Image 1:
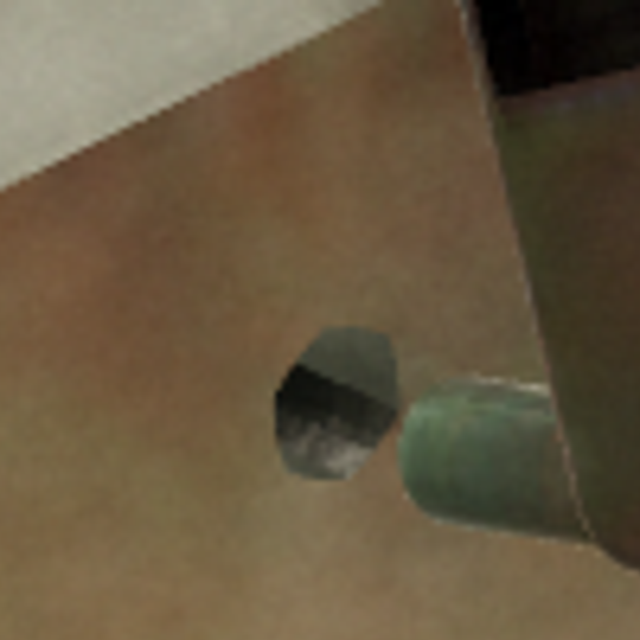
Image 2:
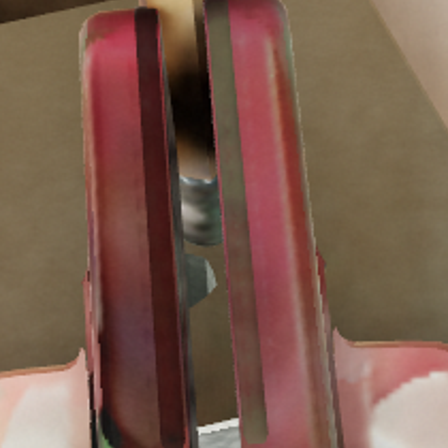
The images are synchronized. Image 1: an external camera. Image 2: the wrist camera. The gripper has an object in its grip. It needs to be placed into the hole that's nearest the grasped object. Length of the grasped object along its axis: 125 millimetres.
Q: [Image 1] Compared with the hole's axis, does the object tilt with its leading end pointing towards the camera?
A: no

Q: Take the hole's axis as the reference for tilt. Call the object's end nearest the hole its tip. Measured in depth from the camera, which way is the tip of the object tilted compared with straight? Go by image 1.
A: Away from the camera

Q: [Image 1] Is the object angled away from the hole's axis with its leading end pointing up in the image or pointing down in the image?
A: down

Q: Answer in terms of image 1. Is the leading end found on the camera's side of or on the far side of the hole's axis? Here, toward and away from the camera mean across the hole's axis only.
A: camera's side

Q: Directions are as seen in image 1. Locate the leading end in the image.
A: (445, 448)

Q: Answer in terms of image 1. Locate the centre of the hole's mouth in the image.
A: (337, 403)

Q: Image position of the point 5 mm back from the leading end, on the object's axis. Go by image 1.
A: (518, 460)

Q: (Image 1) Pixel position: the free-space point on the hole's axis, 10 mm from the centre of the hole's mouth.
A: (478, 466)

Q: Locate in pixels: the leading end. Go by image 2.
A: (206, 221)

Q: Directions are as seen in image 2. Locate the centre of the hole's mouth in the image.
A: (179, 279)

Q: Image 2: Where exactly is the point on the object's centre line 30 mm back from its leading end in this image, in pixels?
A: (185, 34)

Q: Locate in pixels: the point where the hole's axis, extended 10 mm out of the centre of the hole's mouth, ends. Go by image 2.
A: (173, 217)

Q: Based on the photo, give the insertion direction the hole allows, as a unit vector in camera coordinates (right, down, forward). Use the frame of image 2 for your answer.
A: [0.11, 0.73, 0.67]

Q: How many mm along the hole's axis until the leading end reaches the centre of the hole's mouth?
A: 11.6 mm

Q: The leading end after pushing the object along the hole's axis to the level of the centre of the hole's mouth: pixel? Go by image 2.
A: (212, 292)

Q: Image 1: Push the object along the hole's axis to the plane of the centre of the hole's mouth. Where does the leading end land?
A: (282, 375)
